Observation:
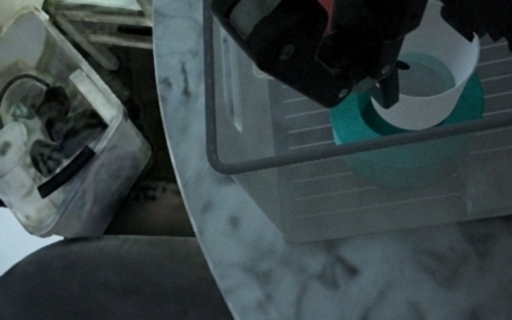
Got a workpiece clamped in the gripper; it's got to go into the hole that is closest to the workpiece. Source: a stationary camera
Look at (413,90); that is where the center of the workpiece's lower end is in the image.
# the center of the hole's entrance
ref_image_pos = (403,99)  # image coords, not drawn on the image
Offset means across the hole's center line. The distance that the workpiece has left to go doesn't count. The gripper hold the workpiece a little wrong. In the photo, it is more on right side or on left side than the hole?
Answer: Right side
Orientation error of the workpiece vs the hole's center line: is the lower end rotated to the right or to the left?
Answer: left
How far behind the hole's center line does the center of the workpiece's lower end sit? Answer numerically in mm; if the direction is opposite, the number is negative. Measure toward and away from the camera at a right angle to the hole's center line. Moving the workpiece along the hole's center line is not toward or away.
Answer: 3.9
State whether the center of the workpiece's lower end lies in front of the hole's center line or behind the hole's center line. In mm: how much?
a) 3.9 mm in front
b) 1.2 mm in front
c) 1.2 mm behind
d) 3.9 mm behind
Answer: d
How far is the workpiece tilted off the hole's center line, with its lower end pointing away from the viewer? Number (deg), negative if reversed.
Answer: 8.4
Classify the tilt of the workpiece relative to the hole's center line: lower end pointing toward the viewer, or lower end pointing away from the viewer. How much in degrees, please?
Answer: 8.4 degrees away
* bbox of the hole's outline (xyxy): [357, 61, 451, 140]
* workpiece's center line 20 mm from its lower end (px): (416,74)
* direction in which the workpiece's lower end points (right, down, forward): [0.22, 0.24, 0.95]
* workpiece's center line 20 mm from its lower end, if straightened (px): (415,69)
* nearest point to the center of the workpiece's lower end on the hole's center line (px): (403,96)
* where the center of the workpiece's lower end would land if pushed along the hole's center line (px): (413,93)
